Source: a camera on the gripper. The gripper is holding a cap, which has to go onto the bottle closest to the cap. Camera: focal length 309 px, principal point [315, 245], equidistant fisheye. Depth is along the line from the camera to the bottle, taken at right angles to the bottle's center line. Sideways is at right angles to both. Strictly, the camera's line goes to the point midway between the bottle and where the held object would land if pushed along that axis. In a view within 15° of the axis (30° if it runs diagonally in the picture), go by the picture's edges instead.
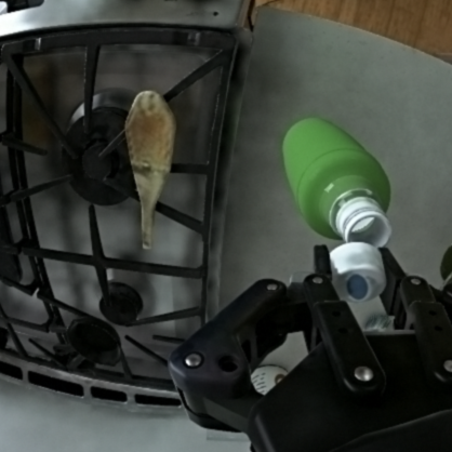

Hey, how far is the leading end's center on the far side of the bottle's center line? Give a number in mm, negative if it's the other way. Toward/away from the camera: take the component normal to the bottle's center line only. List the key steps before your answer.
Leading end at [353, 262], bottle at [370, 235]
Gap along the axis ≈ 6.6 mm
Pushed straight on, it lands at [350, 255]
Its miss has a component of 7.9 px further from the camera
Scale that way ≈ 1.48 px/mm
Offset = 7.9 / 1.48 = 5.3 mm
Answer: 5.3
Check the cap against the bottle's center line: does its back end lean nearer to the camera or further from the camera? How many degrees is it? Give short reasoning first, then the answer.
Leading end at [353, 262]
10 mm back along its center line: [355, 276]
If it were straight, that would be at [359, 273]
The difference has a component of 1.7 px further from the camera
At about 1.48 px/mm, that's 1.7 / 1.48 = 1.1 mm
Its back end leans asin(1.1 / 10) = 6° that way, so its leading end points nearer to the camera
Answer: 6° further
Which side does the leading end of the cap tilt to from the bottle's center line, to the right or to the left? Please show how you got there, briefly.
Leading end at [353, 262]
10 mm back along its center line: [355, 276]
If it were straight, that would be at [359, 273]
The difference has a component of 4.3 px to the left
At about 1.97 px/mm, that's 4.3 / 1.97 = 2.2 mm
Its back end leans asin(2.2 / 10) = 13° that way, so its leading end points to the right
Answer: Right
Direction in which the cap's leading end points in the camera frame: [-0.03, -0.69, 0.72]
